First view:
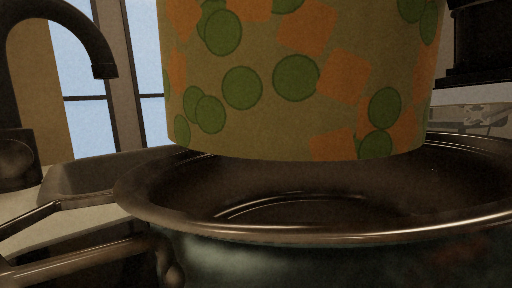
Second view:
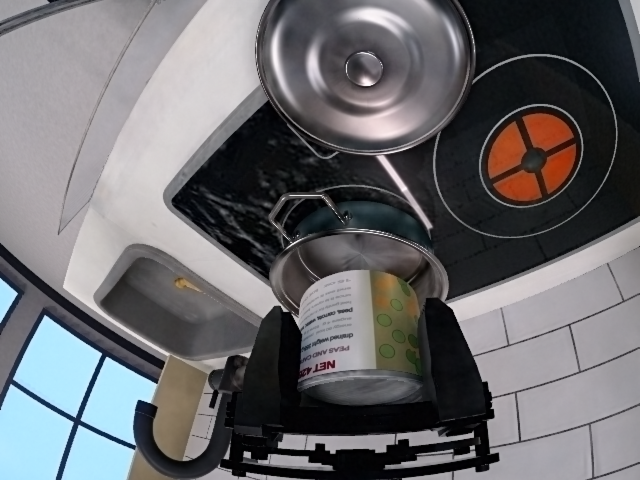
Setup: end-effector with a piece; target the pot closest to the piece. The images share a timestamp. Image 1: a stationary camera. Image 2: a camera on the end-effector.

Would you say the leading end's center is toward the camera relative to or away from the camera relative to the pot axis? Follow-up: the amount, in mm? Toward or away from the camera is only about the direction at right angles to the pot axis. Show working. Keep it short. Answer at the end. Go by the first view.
The first view: leading end at (288, 128), pot at (305, 149)
The second view: leading end at (359, 310), pot at (357, 295)
Let g be the gap along the axis, d the offset away from the first view's camera, and s the offset to the right in the first view
s ≈ -4.6 mm
In the first view it looks 6.1 mm out along the axis: 0.99 g + 0.17 d + 0.01 s = 6.1
In the second view it looks 1.5 mm across the axis (right is positive): -0.99 d + 0.15 s = 1.5
Solving: g = 6.6 mm, d = -2.2 mm
So: Toward, 2.2 mm
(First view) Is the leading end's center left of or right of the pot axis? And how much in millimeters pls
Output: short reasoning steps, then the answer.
Leading end at (288, 128), pot at (305, 149)
Gap along the axis ≈ 6.6 mm
Pushed straight in, it lands at (289, 151)
Its miss has a component of 16.0 px left
Scale that way ≈ 3.47 px/mm
Offset = 16.0 / 3.47 = 4.6 mm
So: Left, 4.6 mm
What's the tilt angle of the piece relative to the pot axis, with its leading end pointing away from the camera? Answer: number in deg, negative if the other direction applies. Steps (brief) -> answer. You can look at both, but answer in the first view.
If it were straight, the piece would be seen about 85° from end-on
It's seen about 80° from end-on
Its tail end leans 85 - 80 = 5° toward the camera, so its leading end points away from the camera
So: 5
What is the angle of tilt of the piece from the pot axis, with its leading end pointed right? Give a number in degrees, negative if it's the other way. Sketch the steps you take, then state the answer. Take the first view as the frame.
Leading end at (288, 128)
30 mm back along its center line: (290, 13)
If it were straight, that would be at (279, 17)
The difference has a component of 11.7 px right
At about 3.85 px/mm, that's 11.7 / 3.85 = 3.0 mm
Its tail end leans asin(3.0 / 30) = 6° that way, so its leading end points left
So: -6
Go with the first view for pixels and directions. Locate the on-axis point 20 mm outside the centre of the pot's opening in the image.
(300, 79)
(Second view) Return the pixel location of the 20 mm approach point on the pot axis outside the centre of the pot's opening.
(354, 326)
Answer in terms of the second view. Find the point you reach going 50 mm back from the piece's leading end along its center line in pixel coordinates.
(361, 395)
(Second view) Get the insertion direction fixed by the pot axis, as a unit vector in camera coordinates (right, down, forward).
[0.14, -0.71, 0.69]
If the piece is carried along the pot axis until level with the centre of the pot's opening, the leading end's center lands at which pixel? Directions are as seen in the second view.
(359, 300)
